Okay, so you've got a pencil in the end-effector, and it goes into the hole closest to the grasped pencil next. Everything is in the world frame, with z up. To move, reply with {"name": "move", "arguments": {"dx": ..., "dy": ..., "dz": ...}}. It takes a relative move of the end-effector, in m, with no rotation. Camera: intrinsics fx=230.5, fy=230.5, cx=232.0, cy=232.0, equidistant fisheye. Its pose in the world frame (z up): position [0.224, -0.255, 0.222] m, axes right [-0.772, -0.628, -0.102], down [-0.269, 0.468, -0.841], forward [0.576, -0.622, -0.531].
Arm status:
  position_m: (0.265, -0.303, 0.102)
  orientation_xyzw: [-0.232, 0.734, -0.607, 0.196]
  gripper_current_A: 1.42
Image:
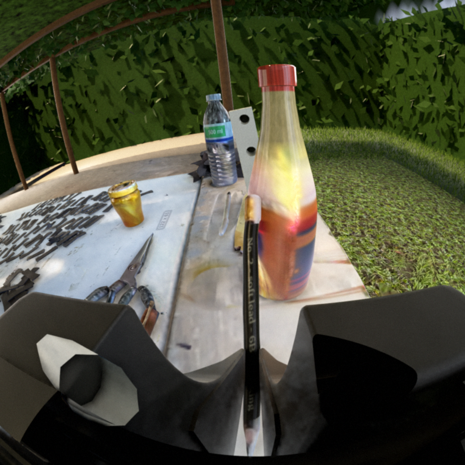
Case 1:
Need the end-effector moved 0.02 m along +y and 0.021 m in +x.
{"name": "move", "arguments": {"dx": 0.021, "dy": 0.020, "dz": 0.000}}
